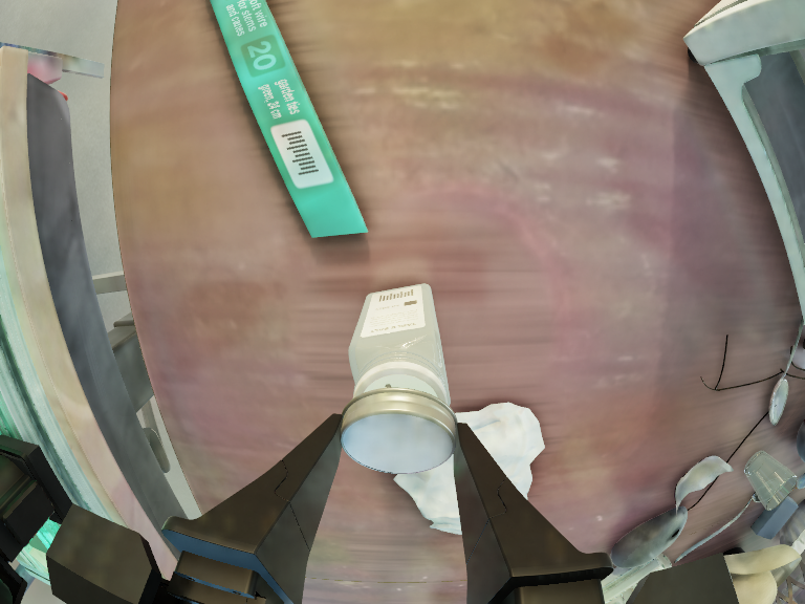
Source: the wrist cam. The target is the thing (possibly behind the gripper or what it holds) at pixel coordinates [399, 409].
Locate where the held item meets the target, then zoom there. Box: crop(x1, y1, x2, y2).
crop(320, 330, 510, 520)
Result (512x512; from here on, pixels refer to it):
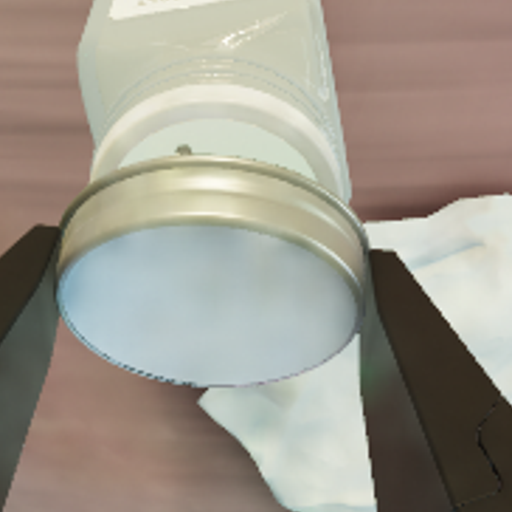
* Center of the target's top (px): (213, 214)
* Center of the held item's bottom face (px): (213, 253)
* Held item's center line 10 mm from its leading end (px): (209, 311)
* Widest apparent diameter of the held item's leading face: 312 px
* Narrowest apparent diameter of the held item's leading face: 186 px
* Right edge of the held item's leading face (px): (369, 260)
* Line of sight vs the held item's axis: 53°
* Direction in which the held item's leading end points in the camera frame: [0.05, -0.58, 0.81]
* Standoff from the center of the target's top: 10 mm
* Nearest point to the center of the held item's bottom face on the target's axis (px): (212, 253)
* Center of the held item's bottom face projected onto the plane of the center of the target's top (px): (214, 214)
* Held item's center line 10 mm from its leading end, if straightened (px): (211, 297)

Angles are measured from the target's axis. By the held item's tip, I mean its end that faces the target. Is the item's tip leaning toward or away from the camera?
It's leaning toward the camera.

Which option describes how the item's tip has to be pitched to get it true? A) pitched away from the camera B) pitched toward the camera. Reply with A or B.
A

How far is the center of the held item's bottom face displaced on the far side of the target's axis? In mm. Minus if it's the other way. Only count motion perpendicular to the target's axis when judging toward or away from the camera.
0

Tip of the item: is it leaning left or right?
Right.
